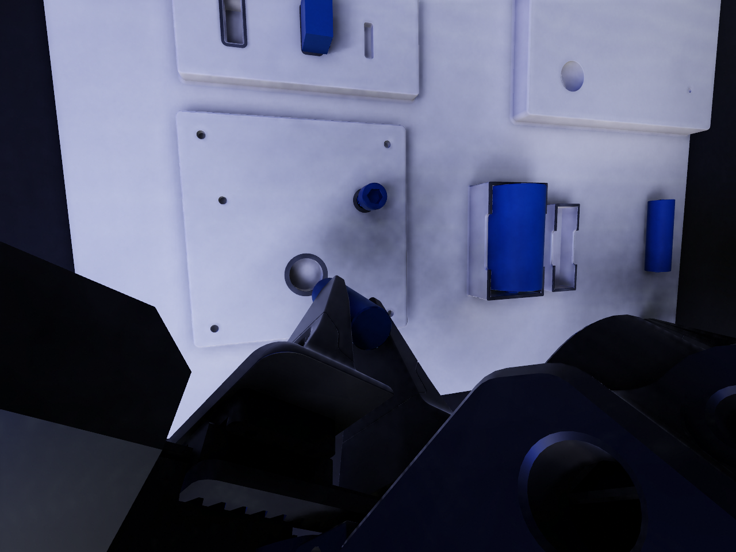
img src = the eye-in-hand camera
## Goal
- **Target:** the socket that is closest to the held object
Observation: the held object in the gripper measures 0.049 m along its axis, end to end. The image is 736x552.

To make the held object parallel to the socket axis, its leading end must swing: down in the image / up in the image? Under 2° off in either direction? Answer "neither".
down
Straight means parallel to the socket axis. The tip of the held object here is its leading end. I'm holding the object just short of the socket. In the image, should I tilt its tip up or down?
Down
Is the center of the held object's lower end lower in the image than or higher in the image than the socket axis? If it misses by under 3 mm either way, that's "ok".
lower
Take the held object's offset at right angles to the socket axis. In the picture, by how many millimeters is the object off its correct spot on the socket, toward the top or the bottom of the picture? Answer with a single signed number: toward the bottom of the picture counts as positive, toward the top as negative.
+7.5 mm
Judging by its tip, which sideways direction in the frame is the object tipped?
Left
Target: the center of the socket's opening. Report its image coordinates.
[306, 274]
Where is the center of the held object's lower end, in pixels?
[328, 294]
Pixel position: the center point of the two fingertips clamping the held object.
[346, 294]
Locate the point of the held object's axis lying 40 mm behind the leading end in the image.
[361, 320]
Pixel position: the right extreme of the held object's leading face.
[344, 292]
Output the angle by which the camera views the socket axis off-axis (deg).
9°
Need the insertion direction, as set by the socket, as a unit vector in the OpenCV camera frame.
[-0.28, -0.10, 0.95]
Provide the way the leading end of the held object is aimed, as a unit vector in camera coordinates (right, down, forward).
[-0.41, -0.20, 0.89]
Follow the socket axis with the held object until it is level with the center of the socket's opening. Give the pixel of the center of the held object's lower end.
[321, 288]
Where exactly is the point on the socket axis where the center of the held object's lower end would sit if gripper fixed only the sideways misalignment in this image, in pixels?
[311, 279]
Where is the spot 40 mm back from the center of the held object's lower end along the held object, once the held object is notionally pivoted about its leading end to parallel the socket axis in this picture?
[347, 311]
